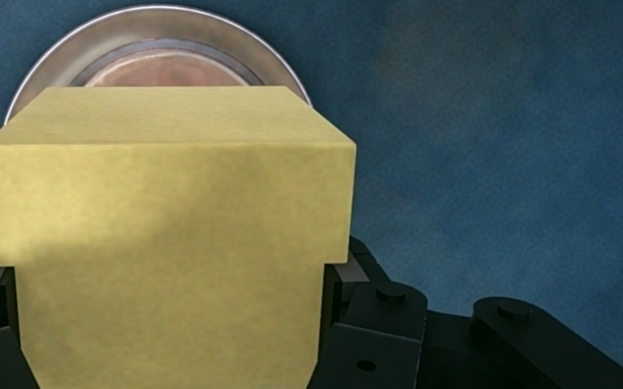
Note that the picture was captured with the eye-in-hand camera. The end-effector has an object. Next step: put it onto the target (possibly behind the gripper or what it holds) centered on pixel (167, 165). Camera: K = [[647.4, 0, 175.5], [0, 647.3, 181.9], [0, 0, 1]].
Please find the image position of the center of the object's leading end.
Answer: (167, 202)
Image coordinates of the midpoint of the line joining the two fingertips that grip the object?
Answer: (168, 256)
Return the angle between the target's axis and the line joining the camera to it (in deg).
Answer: 2°
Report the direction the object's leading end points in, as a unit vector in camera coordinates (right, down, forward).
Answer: [-0.02, -0.29, 0.96]
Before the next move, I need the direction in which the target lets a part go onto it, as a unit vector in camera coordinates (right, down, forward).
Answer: [-0.01, -0.05, 1.00]
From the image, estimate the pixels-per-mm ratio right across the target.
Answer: 3.1
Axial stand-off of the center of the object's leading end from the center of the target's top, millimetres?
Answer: Unclear from nearly end-on: about 1 to 23 mm. A side view would help.
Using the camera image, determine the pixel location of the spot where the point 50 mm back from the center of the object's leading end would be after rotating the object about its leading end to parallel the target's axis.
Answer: (166, 220)
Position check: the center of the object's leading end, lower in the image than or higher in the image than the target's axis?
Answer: lower
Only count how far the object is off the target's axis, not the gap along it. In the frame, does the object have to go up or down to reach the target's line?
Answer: It has to go up in the frame.
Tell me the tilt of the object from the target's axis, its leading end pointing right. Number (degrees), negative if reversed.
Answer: -1
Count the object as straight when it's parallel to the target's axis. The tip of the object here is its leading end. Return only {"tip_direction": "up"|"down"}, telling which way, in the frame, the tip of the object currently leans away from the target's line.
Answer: {"tip_direction": "up"}
